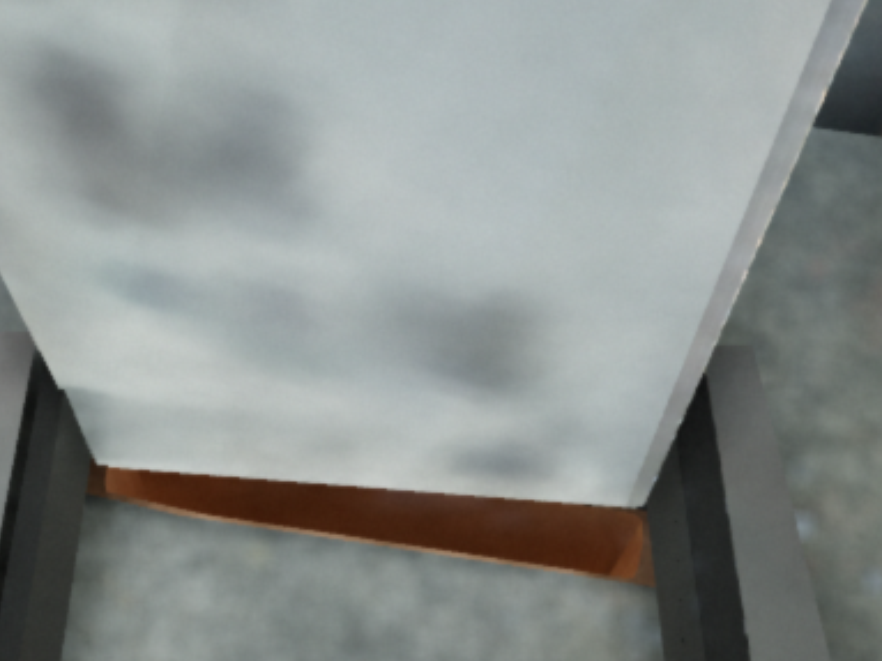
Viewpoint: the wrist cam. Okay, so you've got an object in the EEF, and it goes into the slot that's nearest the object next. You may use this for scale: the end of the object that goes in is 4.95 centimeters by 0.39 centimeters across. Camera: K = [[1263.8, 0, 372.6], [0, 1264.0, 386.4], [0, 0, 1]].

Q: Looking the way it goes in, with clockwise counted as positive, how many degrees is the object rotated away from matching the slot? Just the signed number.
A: -3

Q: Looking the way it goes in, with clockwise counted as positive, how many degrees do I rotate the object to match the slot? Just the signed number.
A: +3

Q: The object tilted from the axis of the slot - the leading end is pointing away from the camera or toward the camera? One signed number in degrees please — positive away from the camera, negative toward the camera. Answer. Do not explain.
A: -1

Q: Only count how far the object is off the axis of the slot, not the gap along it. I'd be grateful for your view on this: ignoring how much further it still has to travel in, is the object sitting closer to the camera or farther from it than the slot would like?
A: closer

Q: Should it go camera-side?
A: No.

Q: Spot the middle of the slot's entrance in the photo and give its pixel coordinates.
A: (372, 506)

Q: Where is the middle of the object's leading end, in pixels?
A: (370, 475)

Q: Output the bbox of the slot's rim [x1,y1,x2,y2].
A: [107, 431, 643, 577]

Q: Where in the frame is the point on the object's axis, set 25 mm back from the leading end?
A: (361, 331)

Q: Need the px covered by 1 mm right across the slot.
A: 10.2

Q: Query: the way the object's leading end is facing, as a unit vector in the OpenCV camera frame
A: [0.02, 0.47, 0.88]

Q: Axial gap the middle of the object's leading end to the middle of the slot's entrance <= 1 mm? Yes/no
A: no

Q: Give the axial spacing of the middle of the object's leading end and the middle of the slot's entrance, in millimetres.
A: 11.5 mm

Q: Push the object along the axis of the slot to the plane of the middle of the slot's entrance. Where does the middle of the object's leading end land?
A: (366, 521)
